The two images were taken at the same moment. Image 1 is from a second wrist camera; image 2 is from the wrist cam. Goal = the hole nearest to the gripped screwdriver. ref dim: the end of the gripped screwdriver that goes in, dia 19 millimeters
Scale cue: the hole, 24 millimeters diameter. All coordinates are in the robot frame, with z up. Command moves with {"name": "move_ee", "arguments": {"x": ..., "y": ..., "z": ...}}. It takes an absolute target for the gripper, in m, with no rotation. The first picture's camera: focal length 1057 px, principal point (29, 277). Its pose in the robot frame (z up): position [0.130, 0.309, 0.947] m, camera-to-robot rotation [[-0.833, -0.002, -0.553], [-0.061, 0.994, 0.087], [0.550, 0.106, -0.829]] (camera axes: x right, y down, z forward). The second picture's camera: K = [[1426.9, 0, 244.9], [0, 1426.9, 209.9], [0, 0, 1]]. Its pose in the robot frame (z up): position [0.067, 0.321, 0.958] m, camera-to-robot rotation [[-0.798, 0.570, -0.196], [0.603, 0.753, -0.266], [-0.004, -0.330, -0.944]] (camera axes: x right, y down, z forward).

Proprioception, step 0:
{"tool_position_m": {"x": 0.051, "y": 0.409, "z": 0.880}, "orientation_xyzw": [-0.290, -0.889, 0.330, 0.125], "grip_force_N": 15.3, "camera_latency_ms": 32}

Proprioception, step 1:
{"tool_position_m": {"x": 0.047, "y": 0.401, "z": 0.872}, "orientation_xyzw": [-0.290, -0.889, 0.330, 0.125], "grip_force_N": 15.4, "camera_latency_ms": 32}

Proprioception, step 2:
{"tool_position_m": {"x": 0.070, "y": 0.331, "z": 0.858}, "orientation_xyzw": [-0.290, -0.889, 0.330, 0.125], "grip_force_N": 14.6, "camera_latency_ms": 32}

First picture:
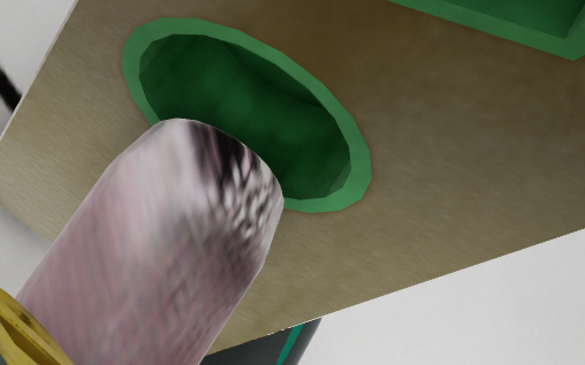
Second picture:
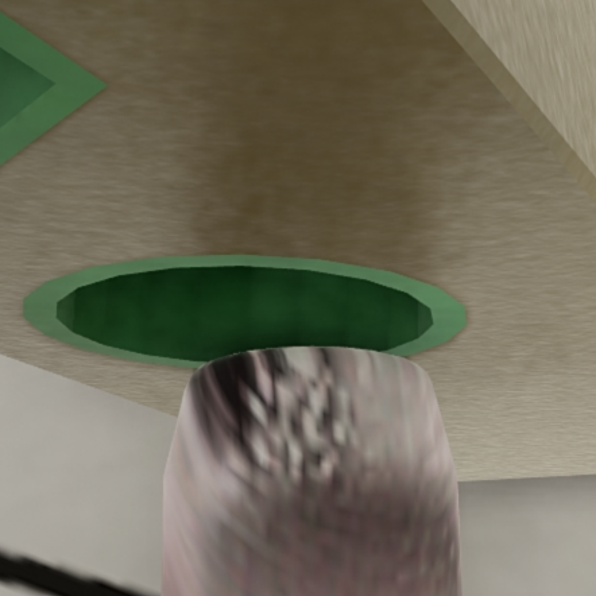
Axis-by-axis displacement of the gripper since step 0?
{"x": 0.019, "y": -0.078, "z": -0.022}
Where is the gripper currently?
{"x": 0.070, "y": 0.331, "z": 0.858}
